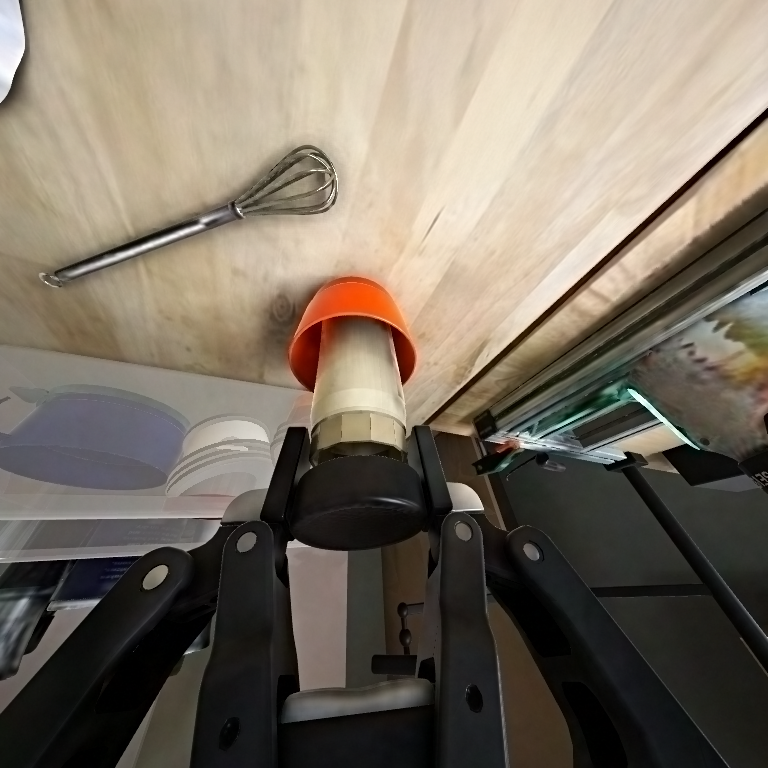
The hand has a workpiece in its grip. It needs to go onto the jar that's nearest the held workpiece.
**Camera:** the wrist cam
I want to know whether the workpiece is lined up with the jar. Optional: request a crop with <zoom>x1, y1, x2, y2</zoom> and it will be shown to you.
<zoom>260, 380, 480, 600</zoom>
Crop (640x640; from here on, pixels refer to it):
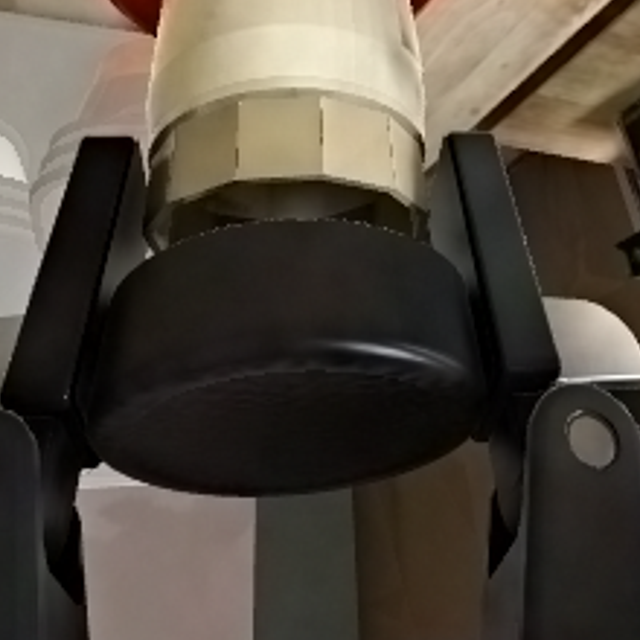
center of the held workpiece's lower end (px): (292, 314)
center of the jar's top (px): (290, 239)
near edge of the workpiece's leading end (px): (291, 216)
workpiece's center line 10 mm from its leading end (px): (292, 392)
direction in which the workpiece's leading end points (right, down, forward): [-0.07, -0.66, 0.75]
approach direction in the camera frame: [-0.08, -0.77, 0.63]
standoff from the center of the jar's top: 11 mm
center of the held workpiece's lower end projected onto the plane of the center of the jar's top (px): (291, 233)
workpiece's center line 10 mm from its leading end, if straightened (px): (293, 395)
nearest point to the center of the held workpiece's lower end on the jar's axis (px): (291, 318)
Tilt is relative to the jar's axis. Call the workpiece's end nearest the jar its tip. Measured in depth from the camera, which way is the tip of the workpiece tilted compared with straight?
Away from the camera
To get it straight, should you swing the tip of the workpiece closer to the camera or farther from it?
closer
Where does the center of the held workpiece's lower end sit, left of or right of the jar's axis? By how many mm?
0 mm
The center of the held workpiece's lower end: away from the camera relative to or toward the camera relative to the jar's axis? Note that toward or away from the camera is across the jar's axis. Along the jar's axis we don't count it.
toward
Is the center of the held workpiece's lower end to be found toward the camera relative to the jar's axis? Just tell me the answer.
yes
